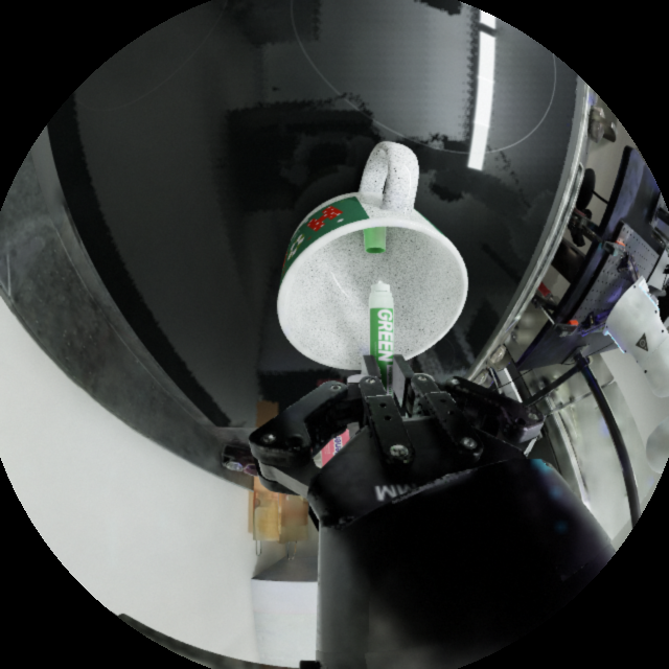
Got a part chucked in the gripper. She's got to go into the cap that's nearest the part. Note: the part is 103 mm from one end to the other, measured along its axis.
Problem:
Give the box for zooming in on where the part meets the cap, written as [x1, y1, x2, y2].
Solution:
[300, 200, 460, 360]
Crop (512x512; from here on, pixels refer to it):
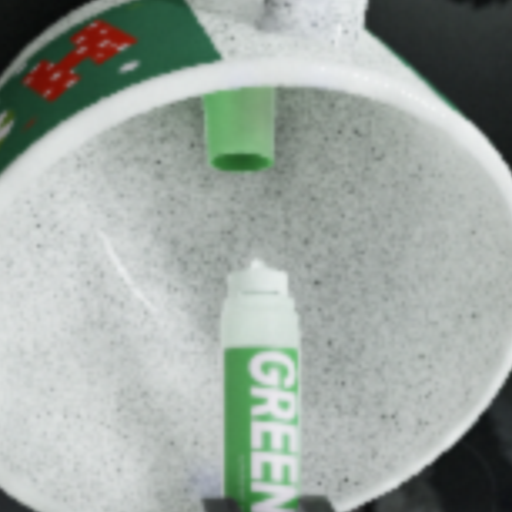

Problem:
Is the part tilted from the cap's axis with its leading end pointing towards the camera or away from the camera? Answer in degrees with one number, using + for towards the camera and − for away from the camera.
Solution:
-2

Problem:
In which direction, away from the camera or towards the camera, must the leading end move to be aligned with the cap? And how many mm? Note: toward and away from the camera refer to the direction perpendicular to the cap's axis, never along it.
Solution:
Hard to tell from this view: somewhere between 2.0 mm towards and 9.0 mm away. A closer look or another angle would help.
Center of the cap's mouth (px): [240, 162]
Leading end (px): [257, 259]
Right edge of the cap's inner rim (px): [270, 162]
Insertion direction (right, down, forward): [0.02, -1.00, -0.01]
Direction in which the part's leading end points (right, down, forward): [0.00, -1.00, 0.02]
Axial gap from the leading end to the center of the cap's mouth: 24.9 mm
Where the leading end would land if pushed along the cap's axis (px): [255, 157]
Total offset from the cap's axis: 5.4 mm
